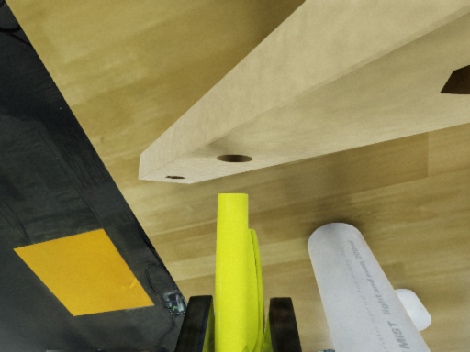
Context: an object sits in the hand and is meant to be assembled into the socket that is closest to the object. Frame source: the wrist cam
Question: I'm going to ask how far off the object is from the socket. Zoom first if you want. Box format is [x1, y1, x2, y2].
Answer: [120, 100, 310, 290]
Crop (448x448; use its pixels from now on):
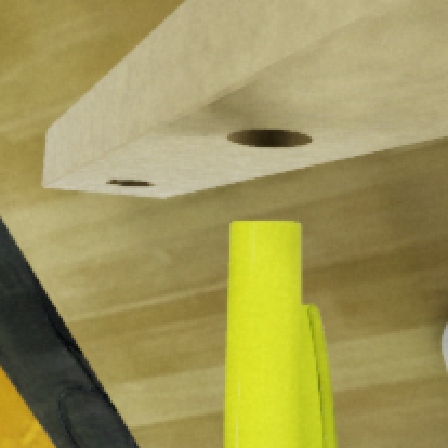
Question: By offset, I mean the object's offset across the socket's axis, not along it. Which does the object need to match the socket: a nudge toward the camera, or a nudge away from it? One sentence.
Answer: It needs a nudge away from the camera.
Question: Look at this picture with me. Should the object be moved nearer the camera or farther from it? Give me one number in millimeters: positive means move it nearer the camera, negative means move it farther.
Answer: -4.8 mm
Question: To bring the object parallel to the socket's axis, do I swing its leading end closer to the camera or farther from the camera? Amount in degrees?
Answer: 1° farther
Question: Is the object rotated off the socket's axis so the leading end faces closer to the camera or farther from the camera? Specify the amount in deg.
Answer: 1° closer
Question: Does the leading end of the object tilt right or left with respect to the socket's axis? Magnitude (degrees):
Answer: 1° left
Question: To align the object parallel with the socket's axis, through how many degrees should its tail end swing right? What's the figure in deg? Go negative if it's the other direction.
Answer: -1
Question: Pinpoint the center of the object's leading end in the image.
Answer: (265, 222)
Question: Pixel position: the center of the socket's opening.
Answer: (269, 139)
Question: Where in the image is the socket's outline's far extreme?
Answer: (269, 147)
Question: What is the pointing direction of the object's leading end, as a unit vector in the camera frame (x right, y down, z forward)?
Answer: [0.00, -0.99, 0.13]
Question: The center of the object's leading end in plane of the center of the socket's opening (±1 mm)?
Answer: No
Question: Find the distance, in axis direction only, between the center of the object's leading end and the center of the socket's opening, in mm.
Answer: 13.8
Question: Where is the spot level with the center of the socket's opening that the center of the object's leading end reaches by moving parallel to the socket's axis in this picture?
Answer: (268, 132)
